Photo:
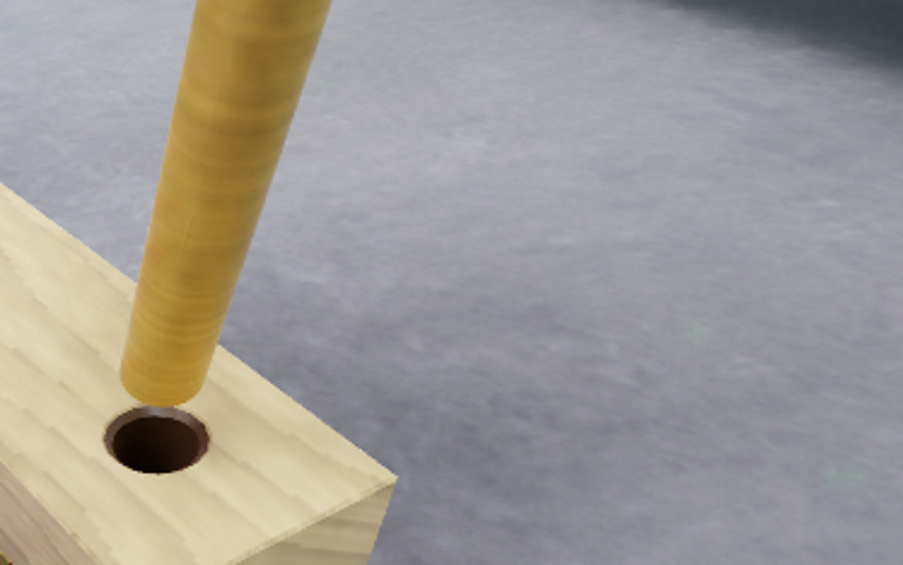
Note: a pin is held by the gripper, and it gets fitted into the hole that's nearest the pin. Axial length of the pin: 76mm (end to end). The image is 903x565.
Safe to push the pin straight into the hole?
No. Swing the pin's tail end 6° to the left and 14° further from the camera, pivoting on its lower end. Then push it straight in.

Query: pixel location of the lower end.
(158, 383)

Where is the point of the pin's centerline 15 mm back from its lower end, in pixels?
(199, 235)

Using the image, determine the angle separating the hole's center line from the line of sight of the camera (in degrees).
47

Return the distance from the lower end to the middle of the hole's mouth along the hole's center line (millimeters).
5

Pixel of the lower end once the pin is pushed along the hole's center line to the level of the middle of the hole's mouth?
(153, 437)
